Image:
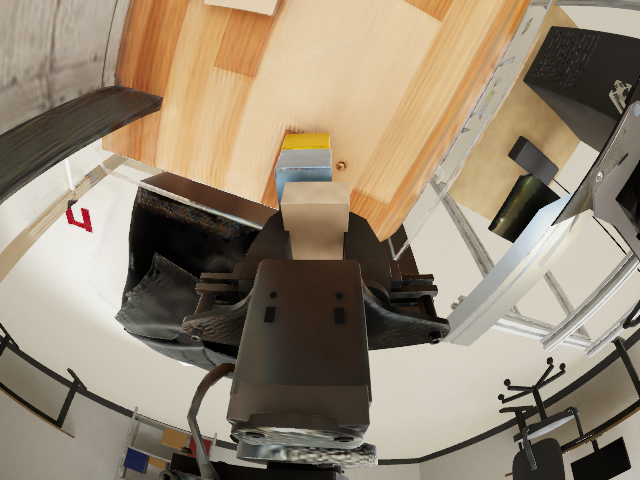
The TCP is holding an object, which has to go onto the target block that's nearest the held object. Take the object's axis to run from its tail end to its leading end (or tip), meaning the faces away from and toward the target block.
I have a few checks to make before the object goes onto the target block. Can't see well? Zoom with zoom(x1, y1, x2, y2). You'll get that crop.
zoom(200, 110, 410, 320)
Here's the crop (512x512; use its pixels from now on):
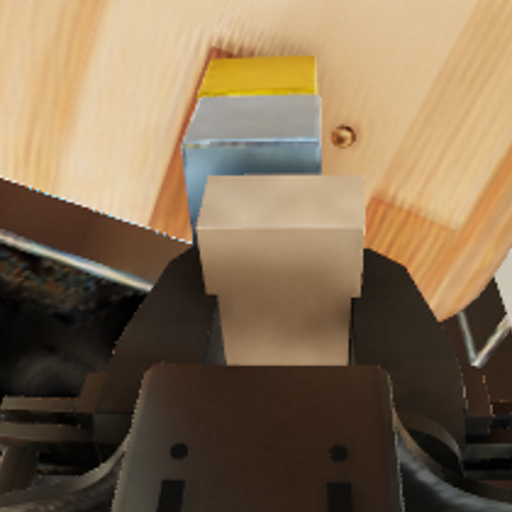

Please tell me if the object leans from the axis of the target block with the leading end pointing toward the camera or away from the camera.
Toward

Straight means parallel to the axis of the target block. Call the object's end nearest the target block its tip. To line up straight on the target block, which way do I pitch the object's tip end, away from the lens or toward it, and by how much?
Away from the lens, 11°

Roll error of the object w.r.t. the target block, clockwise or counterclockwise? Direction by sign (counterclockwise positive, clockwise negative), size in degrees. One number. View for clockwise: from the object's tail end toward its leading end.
-1

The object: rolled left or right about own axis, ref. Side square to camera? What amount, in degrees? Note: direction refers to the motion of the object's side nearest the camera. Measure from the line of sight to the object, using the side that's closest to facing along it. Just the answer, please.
Left, 3°

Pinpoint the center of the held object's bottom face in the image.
[290, 286]

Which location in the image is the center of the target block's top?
[258, 265]

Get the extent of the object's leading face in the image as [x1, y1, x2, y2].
[208, 174, 365, 371]

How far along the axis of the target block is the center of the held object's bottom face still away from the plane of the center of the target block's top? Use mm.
7.0 mm

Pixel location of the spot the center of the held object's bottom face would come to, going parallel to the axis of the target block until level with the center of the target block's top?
[291, 267]

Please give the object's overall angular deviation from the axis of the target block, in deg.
11°
